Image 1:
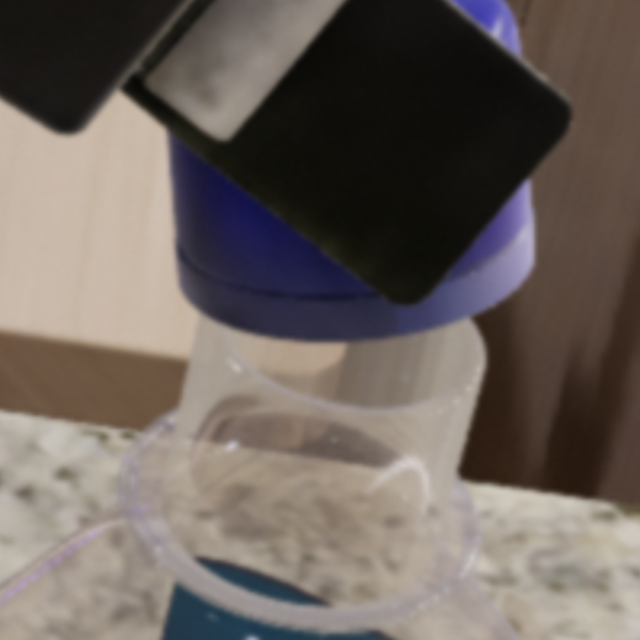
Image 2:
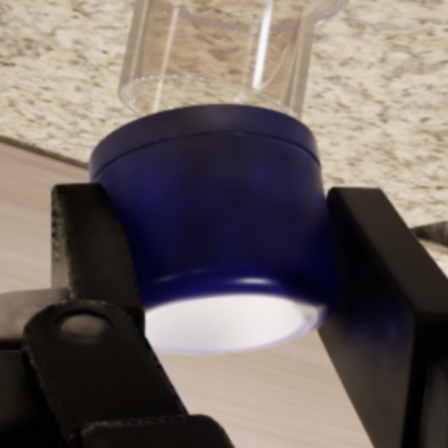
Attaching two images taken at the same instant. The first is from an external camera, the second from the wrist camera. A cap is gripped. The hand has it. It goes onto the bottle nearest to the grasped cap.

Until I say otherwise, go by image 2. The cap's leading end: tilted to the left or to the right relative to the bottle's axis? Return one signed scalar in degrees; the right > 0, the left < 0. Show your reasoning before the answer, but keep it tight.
Leading end at (201, 156)
20 mm back along its center line: (218, 298)
If it were straight, that would be at (176, 302)
The difference has a component of 40.9 px to the right
At about 7.93 px/mm, that's 40.9 / 7.93 = 5.2 mm
Its back end leans asin(5.2 / 20) = 15° that way, so its leading end points to the left
=> -15
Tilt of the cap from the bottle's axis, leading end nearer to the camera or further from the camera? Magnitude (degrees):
Further, 10°
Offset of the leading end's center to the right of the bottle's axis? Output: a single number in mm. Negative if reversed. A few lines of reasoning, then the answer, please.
Leading end at (201, 156), bottle at (207, 109)
Gap along the axis ≈ 6.9 mm
Pushed straight on, it lands at (209, 109)
Its miss has a component of 2.0 px to the right
Scale that way ≈ 7.39 px/mm
Offset = 2.0 / 7.39 = 0.3 mm
=> 0.3
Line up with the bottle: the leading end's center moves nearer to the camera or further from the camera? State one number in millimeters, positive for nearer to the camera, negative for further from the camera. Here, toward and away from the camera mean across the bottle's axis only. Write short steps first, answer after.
Image 2: leading end at (201, 156), bottle at (207, 109)
Image 1: leading end at (357, 266), bottle at (344, 332)
Let g be the gap along the axis, d the offset away from image 2's camera, and s the offset to the right in image 2
s ≈ 0.3 mm
In image 2 it looks 6.5 mm out along the axis: 0.95 g + 0.32 d = 6.5
In image 1 it looks -0.3 mm across the axis (right is positive): 0.83 d - 0.55 s = -0.3
Solving: g = 6.9 mm, d = -0.2 mm
=> -0.2
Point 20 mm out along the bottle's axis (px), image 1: (391, 140)
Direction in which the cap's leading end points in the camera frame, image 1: [0.04, 0.93, 0.37]
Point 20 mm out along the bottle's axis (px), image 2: (183, 250)
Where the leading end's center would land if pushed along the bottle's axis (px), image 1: (341, 331)
